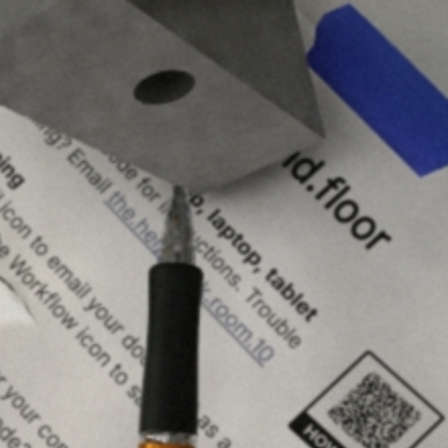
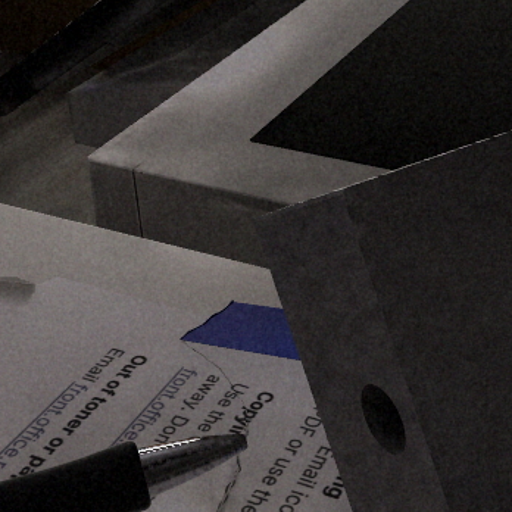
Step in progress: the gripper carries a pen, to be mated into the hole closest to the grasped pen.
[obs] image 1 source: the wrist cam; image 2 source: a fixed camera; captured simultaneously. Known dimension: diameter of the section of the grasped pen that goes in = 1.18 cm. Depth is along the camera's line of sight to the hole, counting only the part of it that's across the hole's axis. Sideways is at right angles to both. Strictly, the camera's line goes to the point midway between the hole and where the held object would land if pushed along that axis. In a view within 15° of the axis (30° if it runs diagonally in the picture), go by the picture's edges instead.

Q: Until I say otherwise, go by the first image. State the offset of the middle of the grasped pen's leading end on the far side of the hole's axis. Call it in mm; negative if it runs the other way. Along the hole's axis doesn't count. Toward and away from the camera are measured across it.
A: -8.6
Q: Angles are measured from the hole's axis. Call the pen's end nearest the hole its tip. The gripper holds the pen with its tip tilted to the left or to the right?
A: The tip is tilted to the right.
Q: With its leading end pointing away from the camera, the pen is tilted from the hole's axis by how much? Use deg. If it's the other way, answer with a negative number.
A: -3
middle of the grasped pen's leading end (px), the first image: (180, 186)
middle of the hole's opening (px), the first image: (164, 88)
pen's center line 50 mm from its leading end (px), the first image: (168, 419)
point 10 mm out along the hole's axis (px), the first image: (172, 127)
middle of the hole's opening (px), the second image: (382, 419)
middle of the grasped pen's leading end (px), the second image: (245, 440)
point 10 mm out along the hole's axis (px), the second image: (338, 440)
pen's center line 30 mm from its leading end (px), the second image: (70, 496)
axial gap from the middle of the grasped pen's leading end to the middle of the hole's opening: 28.0 mm
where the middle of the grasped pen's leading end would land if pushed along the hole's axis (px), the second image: (377, 379)
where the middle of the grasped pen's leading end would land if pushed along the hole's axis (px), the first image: (156, 69)
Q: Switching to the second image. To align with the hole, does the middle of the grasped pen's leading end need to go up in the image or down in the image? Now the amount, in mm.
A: down, 7.0 mm
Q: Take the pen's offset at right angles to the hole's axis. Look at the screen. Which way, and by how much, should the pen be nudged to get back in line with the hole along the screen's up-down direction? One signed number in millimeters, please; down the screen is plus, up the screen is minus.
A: +7.0 mm
